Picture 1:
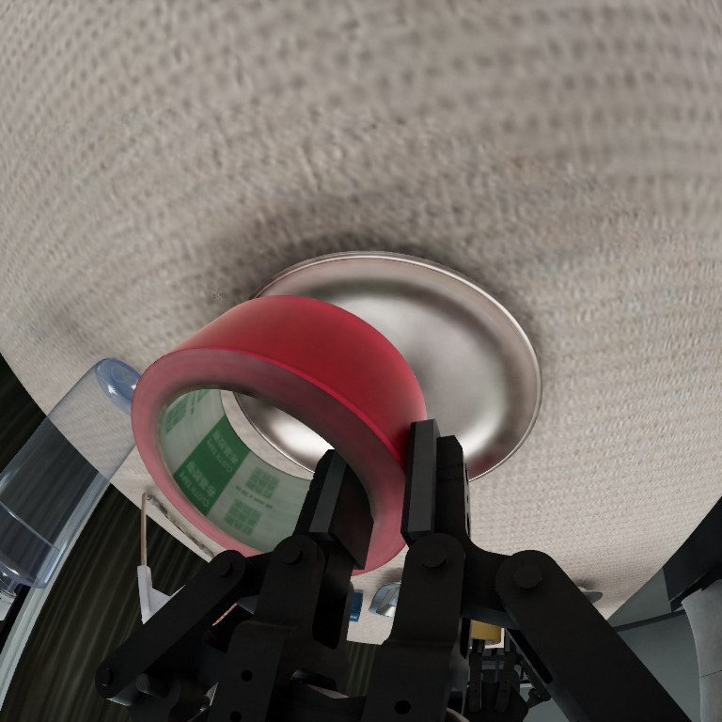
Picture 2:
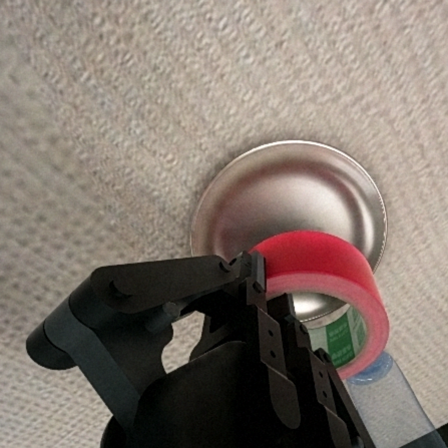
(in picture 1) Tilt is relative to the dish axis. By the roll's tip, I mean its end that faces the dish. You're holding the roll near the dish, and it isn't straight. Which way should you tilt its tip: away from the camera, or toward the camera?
toward

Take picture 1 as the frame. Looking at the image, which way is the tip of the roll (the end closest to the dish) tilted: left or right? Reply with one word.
right

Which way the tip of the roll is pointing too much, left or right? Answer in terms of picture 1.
It points too much to the right.

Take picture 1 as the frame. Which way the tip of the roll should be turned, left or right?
It should be turned to the left.

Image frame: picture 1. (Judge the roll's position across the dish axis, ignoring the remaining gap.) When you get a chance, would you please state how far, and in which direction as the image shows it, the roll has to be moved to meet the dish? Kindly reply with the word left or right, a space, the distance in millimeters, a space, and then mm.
right 29 mm

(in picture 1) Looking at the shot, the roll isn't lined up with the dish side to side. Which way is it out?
Left

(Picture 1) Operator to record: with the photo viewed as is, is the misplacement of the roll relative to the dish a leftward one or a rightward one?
Leftward
